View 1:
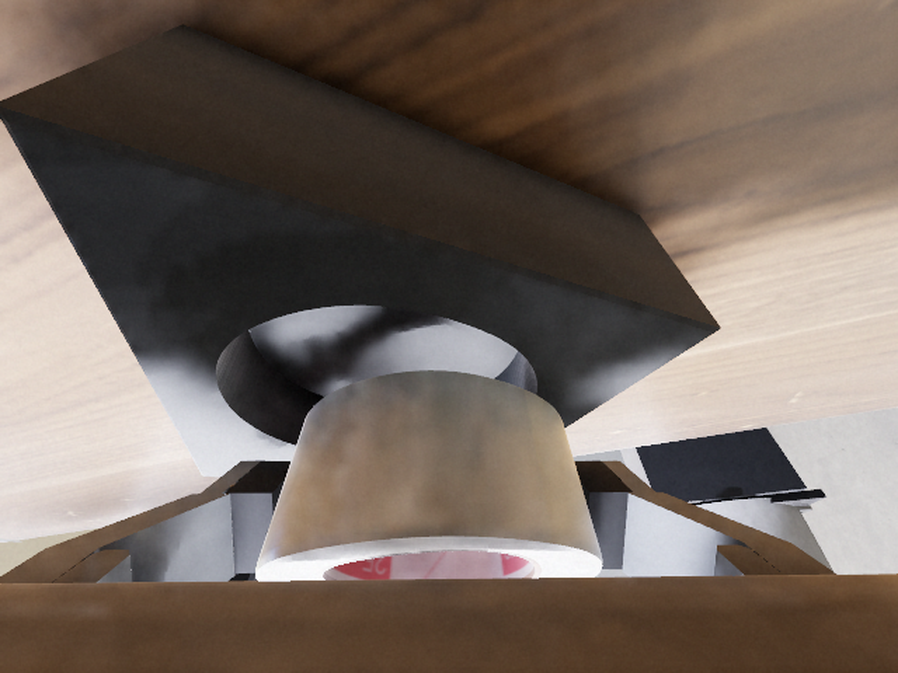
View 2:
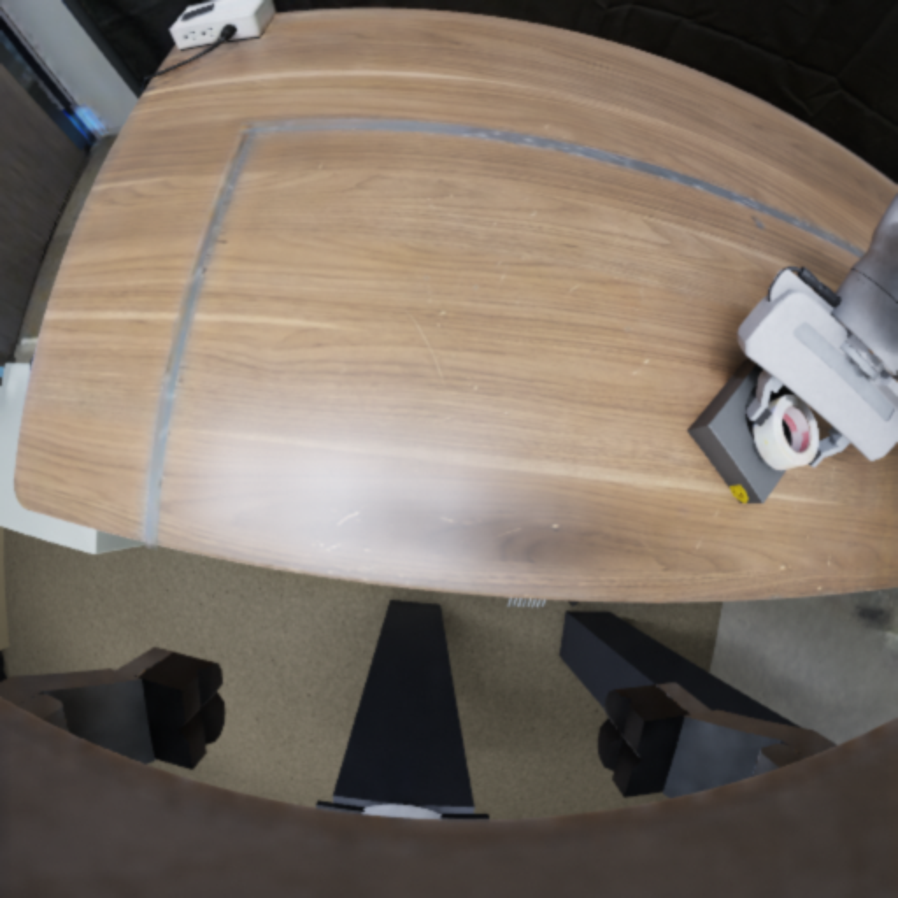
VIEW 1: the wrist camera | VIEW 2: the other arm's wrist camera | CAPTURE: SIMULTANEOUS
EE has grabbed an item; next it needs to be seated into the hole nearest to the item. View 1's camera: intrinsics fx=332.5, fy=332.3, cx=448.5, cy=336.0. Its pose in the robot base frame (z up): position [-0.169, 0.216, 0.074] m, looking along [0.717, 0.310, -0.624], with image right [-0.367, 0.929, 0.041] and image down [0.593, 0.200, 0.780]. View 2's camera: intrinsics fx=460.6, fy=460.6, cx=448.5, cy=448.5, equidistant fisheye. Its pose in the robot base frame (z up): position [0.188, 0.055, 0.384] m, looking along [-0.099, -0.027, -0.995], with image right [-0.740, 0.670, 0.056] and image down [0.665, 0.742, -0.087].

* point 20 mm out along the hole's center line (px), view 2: [784, 414]
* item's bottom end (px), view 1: [434, 449]
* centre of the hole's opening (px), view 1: [386, 408]
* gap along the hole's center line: 4.3 mm
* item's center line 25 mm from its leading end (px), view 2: [794, 430]
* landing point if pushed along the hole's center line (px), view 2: [774, 437]
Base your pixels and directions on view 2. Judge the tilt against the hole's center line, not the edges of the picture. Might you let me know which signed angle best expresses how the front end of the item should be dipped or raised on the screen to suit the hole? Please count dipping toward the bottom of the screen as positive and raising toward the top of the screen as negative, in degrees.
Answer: -6°
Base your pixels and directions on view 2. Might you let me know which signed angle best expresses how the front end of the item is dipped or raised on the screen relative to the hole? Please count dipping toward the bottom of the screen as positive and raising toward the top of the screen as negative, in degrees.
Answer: +6°
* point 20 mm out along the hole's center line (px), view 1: [379, 501]
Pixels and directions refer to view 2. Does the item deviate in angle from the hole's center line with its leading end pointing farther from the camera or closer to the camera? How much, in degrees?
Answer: closer, 3°
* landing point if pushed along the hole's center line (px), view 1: [434, 434]
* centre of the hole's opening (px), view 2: [771, 417]
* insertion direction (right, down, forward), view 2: [-0.06, 0.09, 0.99]
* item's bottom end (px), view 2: [777, 436]
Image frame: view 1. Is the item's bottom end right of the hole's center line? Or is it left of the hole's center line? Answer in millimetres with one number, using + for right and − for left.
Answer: 12.1
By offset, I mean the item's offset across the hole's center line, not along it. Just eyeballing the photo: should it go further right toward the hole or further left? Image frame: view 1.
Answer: It should go further left.
